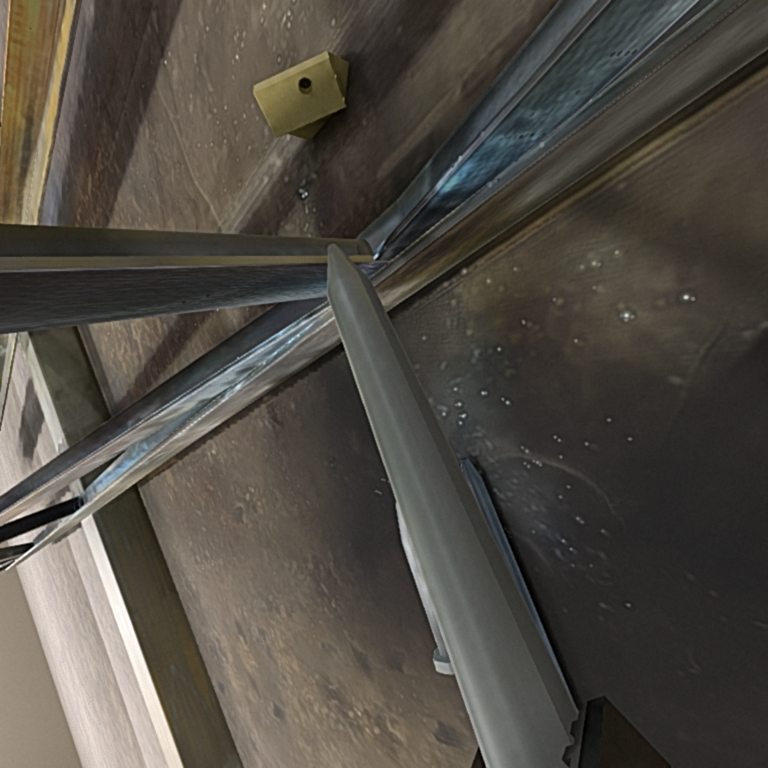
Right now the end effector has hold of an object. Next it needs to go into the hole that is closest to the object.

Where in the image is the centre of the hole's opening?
(305, 86)
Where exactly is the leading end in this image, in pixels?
(332, 247)
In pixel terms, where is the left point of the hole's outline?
(298, 86)
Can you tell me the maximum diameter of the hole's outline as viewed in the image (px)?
18 px
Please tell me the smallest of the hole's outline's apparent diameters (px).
14 px
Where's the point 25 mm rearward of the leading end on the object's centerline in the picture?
(345, 278)
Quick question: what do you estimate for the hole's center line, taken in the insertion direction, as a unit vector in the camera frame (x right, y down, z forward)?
[-0.17, -0.77, 0.61]
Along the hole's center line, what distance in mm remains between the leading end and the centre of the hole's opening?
Hard to tell when looking along the axis: roughly 214 to 254 mm. A side view would help.
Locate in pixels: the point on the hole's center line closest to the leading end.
(331, 246)
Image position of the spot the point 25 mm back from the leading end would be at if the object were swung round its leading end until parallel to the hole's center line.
(338, 282)
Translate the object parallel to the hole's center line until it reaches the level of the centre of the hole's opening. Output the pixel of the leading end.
(306, 86)
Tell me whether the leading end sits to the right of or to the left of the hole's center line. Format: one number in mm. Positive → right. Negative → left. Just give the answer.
0
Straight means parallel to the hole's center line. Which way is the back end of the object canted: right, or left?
It's canted right.
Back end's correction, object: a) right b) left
b
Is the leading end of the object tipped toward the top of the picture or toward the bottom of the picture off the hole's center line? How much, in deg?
down, 3°
